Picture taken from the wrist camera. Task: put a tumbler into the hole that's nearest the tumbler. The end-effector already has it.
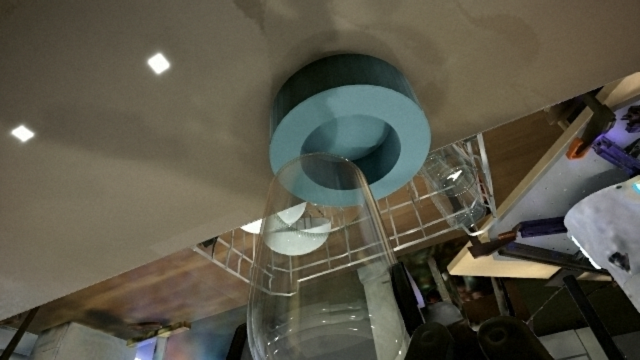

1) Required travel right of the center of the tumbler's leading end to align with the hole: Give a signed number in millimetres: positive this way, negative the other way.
25.5

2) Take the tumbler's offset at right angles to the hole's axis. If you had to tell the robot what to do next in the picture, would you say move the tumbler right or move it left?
I'd say move it right.

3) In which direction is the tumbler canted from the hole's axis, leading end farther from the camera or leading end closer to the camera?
Farther

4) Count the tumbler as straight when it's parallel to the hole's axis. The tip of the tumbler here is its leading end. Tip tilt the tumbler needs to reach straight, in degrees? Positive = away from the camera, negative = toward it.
-15°

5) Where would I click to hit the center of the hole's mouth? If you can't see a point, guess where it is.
x=350, y=156

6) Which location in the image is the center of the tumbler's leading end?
x=319, y=196

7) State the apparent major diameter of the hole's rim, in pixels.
102

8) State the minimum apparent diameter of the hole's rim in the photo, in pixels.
74

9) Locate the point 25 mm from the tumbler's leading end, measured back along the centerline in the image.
x=320, y=219

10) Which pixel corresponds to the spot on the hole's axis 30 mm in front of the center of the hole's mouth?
x=356, y=187

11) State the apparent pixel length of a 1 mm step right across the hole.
1.4

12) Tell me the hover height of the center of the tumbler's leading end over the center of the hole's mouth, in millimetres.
31.6

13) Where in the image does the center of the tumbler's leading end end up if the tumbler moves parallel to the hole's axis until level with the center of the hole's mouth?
x=315, y=163

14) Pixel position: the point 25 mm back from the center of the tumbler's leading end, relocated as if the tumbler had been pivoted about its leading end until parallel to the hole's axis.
x=322, y=227
